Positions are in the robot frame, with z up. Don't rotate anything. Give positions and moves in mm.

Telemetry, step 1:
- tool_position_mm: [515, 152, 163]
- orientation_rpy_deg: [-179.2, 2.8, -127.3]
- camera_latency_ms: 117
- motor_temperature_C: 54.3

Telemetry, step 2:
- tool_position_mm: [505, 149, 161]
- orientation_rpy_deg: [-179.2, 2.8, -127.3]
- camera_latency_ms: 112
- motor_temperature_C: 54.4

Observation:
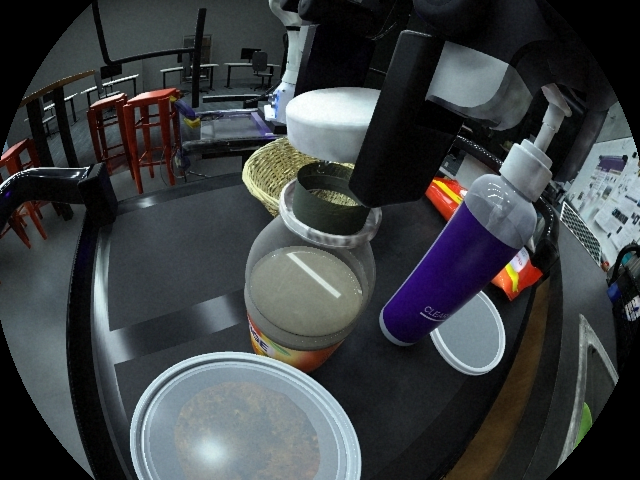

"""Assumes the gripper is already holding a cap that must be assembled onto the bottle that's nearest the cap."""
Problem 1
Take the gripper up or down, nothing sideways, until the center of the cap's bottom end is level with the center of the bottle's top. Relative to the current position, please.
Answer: [0, 0, -24]
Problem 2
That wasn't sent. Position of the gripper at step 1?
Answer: [515, 152, 163]
